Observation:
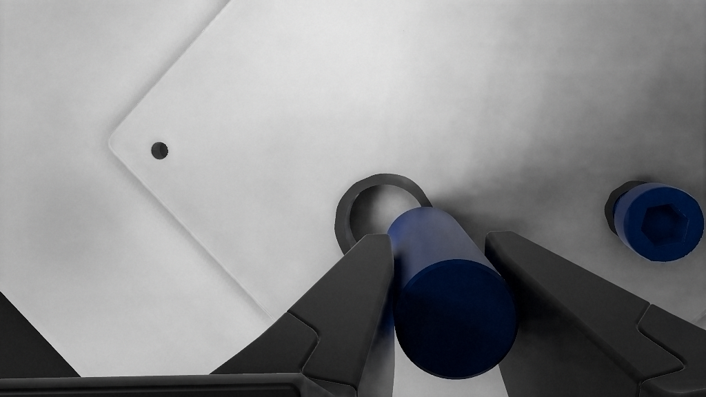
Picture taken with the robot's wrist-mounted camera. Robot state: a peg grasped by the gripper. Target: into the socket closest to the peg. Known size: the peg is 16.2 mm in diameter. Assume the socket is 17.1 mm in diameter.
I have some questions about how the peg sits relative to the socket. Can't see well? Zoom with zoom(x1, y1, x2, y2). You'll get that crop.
zoom(250, 87, 560, 397)
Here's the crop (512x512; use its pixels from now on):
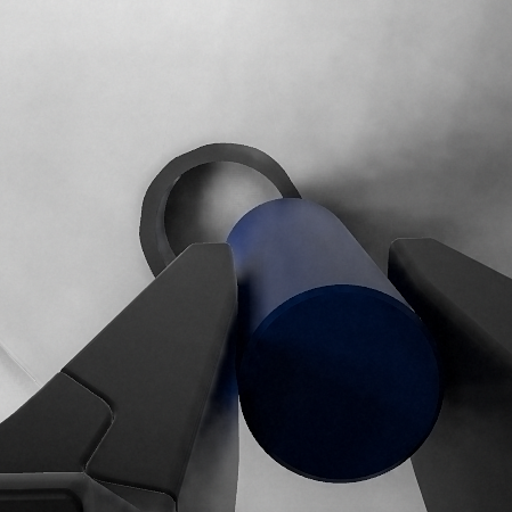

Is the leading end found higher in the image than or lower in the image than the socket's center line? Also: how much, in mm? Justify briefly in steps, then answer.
Leading end at x=288, y=263, socket at x=222, y=229
Gap along the axis ≈ 2.8 mm
Pushed straight in, it lands at x=289, y=259
Its miss has a component of 27.9 px down in the image
Scale that way ≈ 7.95 px/mm
Offset = 27.9 / 7.95 = 3.5 mm
Answer: lower, 3.5 mm

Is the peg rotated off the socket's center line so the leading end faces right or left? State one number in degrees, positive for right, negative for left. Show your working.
Leading end at x=288, y=263
30 mm back along its center line: x=315, y=325
If it were straight, that would be at x=271, y=319
The difference has a component of 44.0 px right
At about 10.59 px/mm, that's 44.0 / 10.59 = 4.2 mm
Its back end leans asin(4.2 / 30) = 8° that way, so its leading end points left
Answer: -8

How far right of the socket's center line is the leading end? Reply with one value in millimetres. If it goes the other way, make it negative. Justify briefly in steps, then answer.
Leading end at x=288, y=263, socket at x=222, y=229
Gap along the axis ≈ 2.8 mm
Pushed straight in, it lands at x=289, y=259
Its miss has a component of 67.7 px right
Scale that way ≈ 8.07 px/mm
Offset = 67.7 / 8.07 = 8.4 mm
Answer: 8.4

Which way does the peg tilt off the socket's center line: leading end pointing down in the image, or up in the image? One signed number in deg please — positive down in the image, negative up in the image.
-1
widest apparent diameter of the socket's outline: 138 px
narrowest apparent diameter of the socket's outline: 133 px
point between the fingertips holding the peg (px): x=296, y=291
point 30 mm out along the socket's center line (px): x=188, y=275
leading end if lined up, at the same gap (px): x=219, y=232
